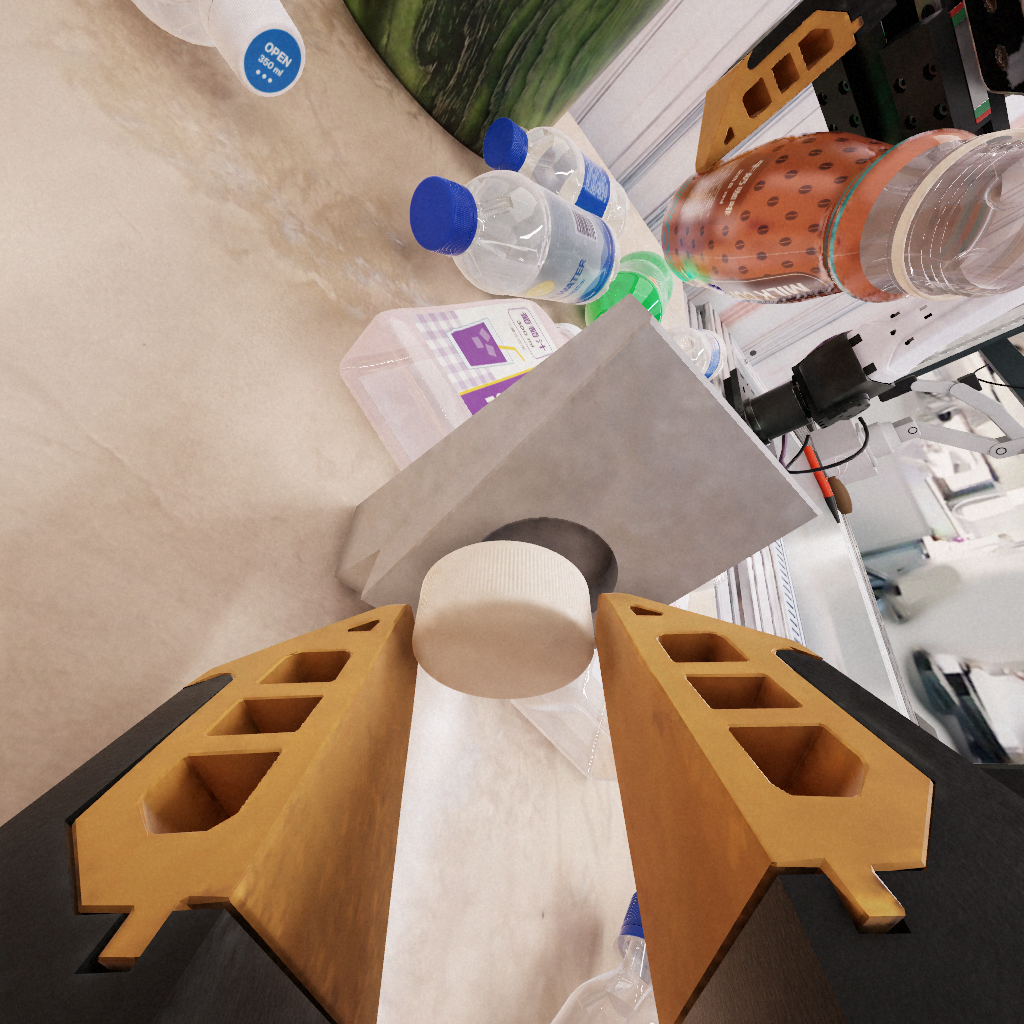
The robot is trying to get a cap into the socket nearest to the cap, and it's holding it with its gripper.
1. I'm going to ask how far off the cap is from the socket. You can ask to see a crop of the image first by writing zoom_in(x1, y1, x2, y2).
zoom_in(280, 390, 720, 830)
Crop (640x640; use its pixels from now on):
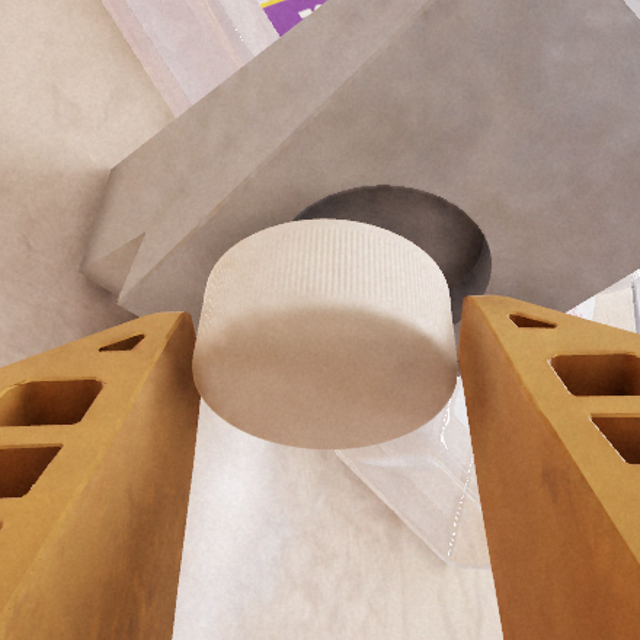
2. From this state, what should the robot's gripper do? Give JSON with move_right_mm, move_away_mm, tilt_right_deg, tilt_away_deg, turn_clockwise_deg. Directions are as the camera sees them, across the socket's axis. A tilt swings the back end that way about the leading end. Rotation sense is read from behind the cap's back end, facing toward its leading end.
{"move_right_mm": 8.4, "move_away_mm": 4.9, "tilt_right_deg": -1, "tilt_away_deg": -4, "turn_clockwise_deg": 0}
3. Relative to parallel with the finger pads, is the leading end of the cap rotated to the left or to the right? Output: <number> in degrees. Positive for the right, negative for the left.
2.9
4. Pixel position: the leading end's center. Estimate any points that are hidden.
(327, 306)
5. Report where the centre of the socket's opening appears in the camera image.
(381, 273)
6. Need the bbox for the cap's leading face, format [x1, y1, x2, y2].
[206, 217, 448, 375]
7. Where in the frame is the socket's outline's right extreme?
(490, 275)
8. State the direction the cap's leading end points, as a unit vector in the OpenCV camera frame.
[0.01, -0.64, 0.77]
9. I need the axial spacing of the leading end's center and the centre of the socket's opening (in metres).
0.0123 m
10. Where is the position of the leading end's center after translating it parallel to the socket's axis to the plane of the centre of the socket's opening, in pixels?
(330, 250)
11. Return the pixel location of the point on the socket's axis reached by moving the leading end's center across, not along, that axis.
(383, 329)
